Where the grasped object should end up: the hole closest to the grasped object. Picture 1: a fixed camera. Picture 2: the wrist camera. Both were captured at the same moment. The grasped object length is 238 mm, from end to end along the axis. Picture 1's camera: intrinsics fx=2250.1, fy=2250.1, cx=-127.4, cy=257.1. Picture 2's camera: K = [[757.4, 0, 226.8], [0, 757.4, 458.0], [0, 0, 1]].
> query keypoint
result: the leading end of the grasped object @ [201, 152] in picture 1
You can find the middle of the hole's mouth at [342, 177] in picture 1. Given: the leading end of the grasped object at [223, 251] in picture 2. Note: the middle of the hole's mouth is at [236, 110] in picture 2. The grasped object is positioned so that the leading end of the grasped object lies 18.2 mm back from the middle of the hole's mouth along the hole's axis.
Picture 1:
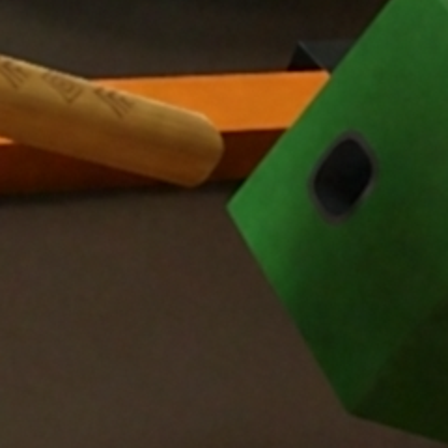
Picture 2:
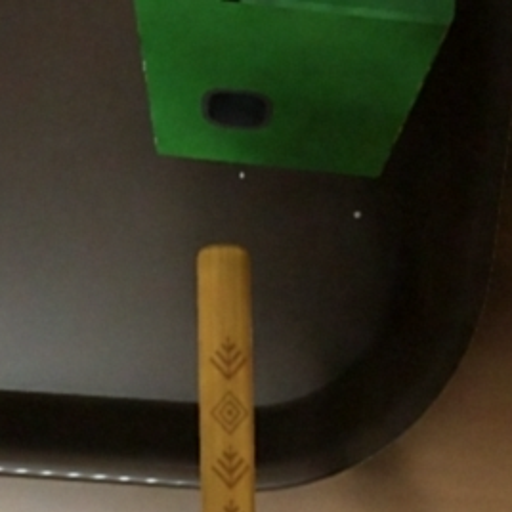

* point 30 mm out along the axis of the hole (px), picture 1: [129, 98]
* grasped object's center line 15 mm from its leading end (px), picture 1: [96, 123]
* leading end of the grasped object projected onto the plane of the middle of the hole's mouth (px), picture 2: [237, 122]
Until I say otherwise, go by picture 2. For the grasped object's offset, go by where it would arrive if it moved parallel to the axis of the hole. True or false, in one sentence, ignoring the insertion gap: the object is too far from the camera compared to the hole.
True, it is too far from the camera.
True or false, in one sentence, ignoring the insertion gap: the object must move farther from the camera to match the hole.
False, it must not move farther from the camera.
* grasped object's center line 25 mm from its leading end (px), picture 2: [226, 436]
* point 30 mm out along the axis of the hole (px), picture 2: [213, 331]
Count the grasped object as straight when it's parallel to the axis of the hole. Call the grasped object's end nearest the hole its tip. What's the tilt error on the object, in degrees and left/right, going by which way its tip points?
7° left
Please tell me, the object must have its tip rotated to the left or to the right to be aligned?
To the right.
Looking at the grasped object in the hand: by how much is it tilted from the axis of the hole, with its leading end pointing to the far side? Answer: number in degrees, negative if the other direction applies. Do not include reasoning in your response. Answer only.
0
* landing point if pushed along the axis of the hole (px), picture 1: [326, 197]
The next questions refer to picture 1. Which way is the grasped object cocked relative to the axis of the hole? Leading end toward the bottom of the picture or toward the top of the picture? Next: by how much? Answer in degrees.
up, 3 degrees
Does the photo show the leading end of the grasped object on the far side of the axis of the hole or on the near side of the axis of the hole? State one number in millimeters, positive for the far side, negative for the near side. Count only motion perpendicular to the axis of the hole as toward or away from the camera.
1.2
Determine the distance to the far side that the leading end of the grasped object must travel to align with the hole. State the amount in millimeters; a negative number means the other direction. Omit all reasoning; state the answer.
-1.2
